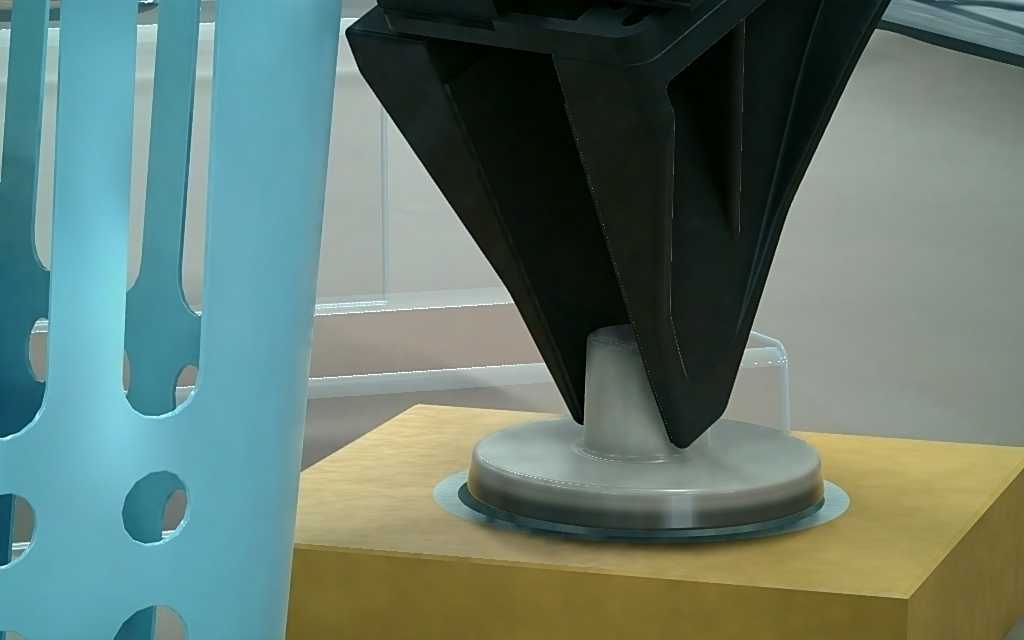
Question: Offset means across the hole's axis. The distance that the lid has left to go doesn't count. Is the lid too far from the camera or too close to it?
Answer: Too close to the camera, by 13.8 mm.

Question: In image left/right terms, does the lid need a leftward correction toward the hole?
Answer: Yes

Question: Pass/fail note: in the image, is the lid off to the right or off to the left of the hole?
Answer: Off to the right
